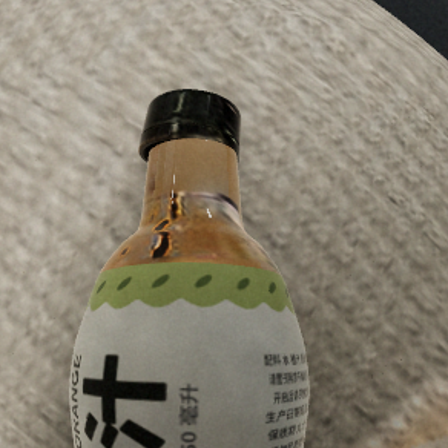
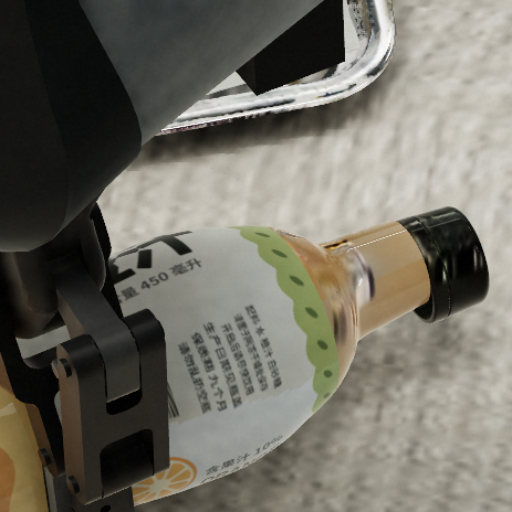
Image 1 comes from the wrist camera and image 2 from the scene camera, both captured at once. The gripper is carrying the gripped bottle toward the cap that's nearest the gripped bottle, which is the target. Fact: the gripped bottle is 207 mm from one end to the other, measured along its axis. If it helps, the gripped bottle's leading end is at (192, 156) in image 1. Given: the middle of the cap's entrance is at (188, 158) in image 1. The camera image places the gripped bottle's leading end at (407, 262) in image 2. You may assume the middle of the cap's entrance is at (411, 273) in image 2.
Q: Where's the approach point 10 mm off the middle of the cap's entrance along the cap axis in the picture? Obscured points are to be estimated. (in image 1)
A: (184, 186)

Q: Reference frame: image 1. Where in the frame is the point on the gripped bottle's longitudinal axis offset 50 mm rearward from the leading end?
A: (190, 317)

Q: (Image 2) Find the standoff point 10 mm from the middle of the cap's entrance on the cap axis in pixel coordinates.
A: (380, 284)

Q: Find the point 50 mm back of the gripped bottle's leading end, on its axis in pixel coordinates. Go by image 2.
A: (256, 327)

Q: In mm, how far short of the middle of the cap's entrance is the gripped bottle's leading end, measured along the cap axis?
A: 2.0 mm

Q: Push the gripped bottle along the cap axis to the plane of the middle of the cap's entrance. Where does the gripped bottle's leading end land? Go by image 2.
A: (413, 259)

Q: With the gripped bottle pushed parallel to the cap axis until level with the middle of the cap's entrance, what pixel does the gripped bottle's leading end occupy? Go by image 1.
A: (193, 150)

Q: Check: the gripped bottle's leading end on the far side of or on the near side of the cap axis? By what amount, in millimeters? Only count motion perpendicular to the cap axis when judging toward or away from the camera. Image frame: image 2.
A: near side, 6.2 mm

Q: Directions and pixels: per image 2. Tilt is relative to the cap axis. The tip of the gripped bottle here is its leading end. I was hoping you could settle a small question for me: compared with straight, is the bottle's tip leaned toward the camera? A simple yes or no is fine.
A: No

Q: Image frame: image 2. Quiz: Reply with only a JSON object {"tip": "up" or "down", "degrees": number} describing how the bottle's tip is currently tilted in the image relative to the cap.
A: {"tip": "up", "degrees": 4}

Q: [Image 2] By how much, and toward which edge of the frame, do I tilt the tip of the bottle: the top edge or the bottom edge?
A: 4° toward the bottom edge
